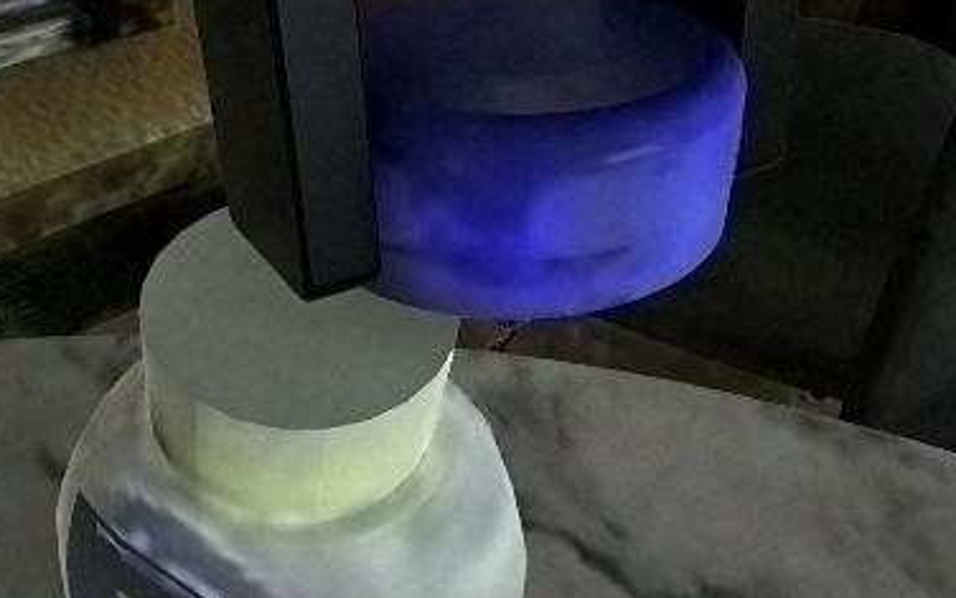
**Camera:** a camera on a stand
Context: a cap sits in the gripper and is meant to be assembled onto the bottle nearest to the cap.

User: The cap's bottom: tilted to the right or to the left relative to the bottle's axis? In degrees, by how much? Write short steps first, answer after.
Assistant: Bottom at (515, 211)
10 mm back along its center line: (516, 116)
If it were straight, that would be at (534, 131)
The difference has a component of 18.0 px to the left
At about 10.82 px/mm, that's 18.0 / 10.82 = 1.7 mm
Its back end leans asin(1.7 / 10) = 10° that way, so its bottom points to the right
Final answer: 10° right

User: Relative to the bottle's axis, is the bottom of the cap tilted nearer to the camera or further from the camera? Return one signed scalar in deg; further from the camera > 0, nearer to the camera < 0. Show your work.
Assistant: Bottom at (515, 211)
10 mm back along its center line: (516, 116)
If it were straight, that would be at (534, 131)
The difference has a component of 15.3 px further from the camera
At about 6.6 px/mm, that's 15.3 / 6.6 = 2.3 mm
Its back end leans asin(2.3 / 10) = 13° that way, so its bottom points nearer to the camera
Final answer: -13

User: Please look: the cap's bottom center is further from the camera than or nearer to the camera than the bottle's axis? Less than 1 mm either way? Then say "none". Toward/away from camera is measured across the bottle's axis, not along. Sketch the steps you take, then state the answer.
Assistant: Bottom at (515, 211), bottle at (302, 299)
Gap along the axis ≈ 19.9 mm
Pushed straight on, it lands at (483, 342)
Its miss has a component of 17.3 px nearer to the camera
Scale that way ≈ 6.61 px/mm
Offset = 17.3 / 6.61 = 2.6 mm
Final answer: nearer
